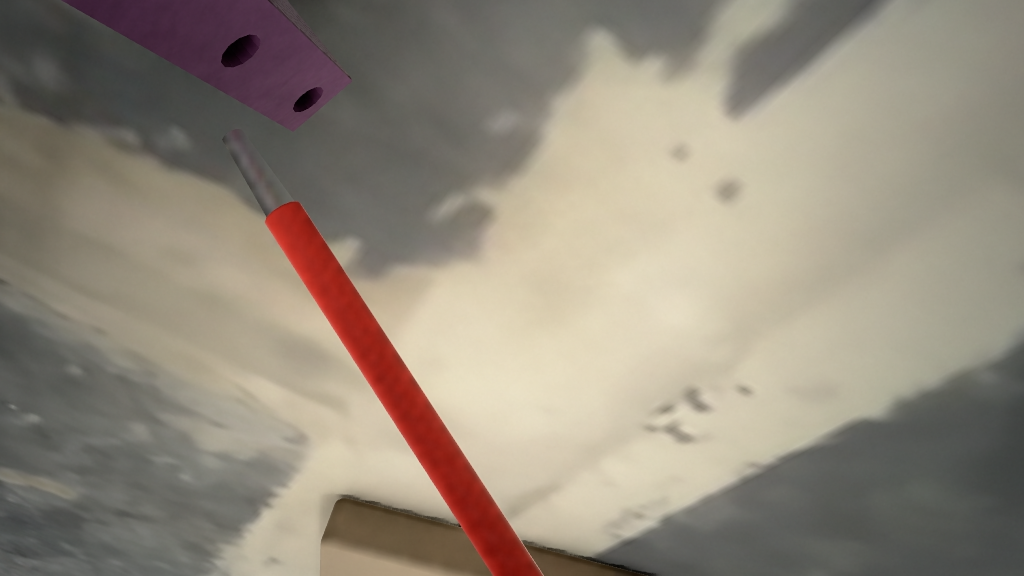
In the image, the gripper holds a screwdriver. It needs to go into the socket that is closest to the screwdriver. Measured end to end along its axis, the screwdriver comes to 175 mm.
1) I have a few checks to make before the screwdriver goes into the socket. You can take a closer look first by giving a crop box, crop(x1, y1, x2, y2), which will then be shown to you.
crop(40, 0, 440, 400)
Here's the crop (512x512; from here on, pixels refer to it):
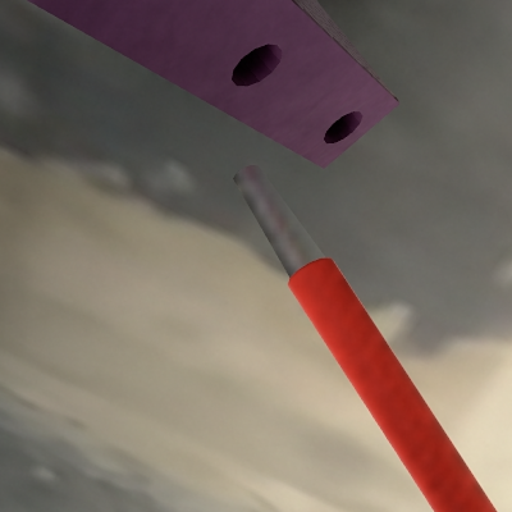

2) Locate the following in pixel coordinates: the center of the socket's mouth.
(257, 65)

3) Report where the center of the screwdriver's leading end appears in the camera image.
(246, 173)

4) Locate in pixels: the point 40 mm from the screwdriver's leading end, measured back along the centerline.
(431, 458)

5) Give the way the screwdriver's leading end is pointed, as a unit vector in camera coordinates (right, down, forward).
[-0.56, -0.83, 0.09]

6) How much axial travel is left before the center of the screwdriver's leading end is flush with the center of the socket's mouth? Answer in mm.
12.1 mm

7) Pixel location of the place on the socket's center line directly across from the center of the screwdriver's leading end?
(318, 140)

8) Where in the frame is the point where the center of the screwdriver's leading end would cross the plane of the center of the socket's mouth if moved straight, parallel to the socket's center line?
(182, 94)

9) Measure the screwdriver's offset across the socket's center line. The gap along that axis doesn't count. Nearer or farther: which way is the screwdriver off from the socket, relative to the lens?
Nearer

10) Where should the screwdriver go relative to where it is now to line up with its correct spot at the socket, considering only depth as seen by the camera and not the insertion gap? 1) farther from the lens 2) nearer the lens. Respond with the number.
1

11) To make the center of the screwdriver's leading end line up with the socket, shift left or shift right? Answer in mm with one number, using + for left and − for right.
-9.1

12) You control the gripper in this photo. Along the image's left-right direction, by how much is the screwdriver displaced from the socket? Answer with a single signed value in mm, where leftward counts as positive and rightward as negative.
+9.1 mm

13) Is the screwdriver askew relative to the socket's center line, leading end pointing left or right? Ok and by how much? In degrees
right, 6°

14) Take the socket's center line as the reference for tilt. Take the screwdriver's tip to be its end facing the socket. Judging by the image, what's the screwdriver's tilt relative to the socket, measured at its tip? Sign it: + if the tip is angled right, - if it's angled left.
6°
